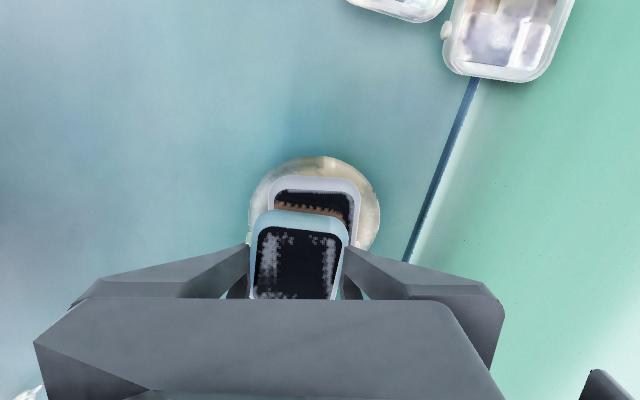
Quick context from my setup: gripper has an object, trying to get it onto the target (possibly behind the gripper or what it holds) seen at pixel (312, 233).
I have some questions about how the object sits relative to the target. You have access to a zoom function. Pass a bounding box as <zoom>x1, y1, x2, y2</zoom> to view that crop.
<zoom>200, 140, 400, 340</zoom>
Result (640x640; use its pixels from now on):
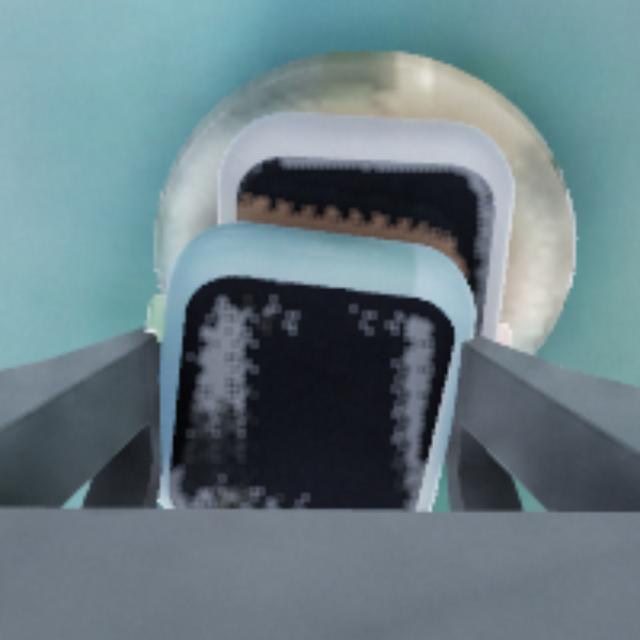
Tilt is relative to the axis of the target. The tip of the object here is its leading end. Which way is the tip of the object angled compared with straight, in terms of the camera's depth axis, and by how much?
Toward the camera, 2°
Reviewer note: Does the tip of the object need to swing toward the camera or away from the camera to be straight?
The tip needs to swing 2° away from the camera.
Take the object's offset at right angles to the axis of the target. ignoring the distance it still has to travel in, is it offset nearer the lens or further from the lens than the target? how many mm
further from the lens, 10.3 mm
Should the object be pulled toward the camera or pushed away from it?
pulled
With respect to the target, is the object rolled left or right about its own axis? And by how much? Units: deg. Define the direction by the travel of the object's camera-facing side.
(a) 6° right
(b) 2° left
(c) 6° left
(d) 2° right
a
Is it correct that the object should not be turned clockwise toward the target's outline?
Yes
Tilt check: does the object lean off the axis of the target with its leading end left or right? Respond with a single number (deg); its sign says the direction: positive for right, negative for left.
-1
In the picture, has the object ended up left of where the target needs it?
Yes
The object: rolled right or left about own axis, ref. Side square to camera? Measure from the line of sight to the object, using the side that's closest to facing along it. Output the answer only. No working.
Right
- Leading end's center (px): (309, 373)
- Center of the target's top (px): (361, 300)
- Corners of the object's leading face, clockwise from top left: (179, 208), (481, 247), (419, 514), (154, 486)
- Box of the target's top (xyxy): [227, 151, 504, 431]
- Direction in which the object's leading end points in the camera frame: [-0.02, -0.46, 0.89]
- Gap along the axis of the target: 1.7 mm
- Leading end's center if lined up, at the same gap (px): (361, 307)
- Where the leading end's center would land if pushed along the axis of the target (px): (309, 366)
